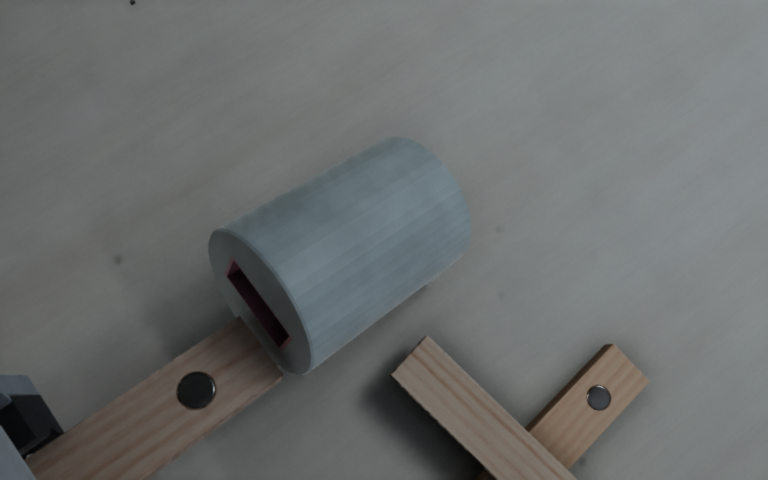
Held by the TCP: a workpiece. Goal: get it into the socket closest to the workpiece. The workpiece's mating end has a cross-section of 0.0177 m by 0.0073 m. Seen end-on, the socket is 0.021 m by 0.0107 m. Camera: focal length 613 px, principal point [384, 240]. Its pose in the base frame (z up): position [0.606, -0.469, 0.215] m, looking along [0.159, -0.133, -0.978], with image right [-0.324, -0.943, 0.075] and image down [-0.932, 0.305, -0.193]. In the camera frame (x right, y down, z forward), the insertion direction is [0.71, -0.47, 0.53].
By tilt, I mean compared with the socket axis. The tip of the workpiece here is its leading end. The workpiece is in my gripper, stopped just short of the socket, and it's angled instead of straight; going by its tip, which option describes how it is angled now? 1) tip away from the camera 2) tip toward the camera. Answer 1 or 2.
2

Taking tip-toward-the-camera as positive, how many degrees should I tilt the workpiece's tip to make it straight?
-7 degrees

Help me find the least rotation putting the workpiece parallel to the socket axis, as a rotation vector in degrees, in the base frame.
[7, 2, 0]

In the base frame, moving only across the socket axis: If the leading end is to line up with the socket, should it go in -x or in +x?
+x

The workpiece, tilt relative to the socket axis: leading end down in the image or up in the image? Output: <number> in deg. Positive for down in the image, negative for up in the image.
-1

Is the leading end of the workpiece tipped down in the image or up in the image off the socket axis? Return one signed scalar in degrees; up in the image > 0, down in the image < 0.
+1

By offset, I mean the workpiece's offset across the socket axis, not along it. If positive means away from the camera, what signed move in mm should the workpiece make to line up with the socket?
-9.0 mm

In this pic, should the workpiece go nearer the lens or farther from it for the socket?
Nearer

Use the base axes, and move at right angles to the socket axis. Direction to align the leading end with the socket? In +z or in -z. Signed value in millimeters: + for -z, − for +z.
-9.3

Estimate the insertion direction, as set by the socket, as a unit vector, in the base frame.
[0.29, -0.88, -0.37]
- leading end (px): [260, 348]
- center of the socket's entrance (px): [257, 304]
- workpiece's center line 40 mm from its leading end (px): [103, 460]
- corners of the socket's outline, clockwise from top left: [233, 259], [289, 335], [279, 348], [226, 276]
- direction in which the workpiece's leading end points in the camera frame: [0.75, -0.52, 0.42]
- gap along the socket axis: 2.0 mm
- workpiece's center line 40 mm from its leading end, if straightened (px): [101, 458]
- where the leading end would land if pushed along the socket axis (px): [267, 343]
